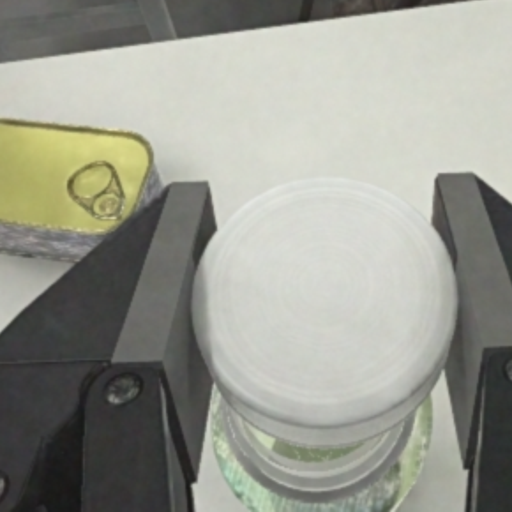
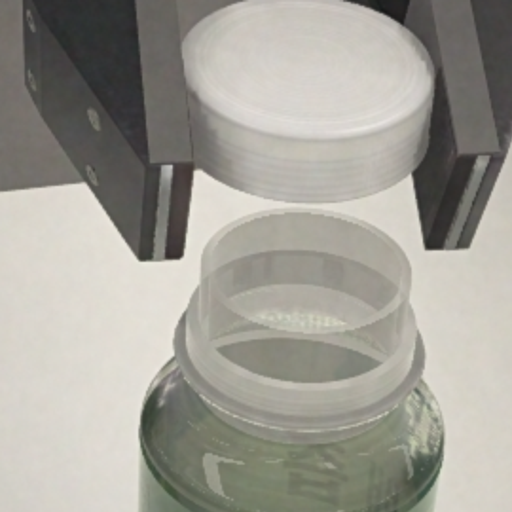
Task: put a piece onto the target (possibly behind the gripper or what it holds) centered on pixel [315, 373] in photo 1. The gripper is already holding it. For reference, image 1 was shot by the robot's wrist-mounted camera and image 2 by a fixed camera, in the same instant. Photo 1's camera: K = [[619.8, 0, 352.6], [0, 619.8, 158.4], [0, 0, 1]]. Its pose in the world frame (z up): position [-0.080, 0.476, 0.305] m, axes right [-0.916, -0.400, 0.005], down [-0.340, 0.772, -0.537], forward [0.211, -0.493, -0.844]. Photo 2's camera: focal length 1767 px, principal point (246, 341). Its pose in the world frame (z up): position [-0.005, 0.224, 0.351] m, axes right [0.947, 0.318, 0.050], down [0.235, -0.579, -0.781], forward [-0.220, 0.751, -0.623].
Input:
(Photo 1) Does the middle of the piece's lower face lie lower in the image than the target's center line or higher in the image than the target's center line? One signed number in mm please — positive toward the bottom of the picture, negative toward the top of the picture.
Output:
-2.2
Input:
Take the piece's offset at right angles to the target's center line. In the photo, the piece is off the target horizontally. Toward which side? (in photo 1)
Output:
The right side
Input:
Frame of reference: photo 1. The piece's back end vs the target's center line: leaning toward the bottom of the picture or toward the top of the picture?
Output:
Up
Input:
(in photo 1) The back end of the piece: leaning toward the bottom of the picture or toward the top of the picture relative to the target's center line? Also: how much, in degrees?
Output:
3.3° up
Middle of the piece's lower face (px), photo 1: (327, 315)
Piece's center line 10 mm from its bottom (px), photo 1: (325, 289)
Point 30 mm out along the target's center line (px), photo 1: (306, 325)
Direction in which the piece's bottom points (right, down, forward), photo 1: [-0.01, 0.58, 0.81]
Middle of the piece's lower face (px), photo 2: (300, 125)
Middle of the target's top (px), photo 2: (306, 267)
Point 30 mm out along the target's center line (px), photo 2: (320, 109)
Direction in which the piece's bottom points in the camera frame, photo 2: [-0.05, 0.74, 0.67]
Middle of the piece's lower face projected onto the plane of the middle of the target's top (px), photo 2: (288, 275)
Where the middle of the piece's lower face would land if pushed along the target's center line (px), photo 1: (331, 361)
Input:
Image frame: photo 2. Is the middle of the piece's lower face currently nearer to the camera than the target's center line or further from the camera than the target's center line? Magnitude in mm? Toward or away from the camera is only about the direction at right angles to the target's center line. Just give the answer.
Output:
2.7 mm nearer
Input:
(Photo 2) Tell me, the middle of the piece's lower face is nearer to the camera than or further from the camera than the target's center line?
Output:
Nearer
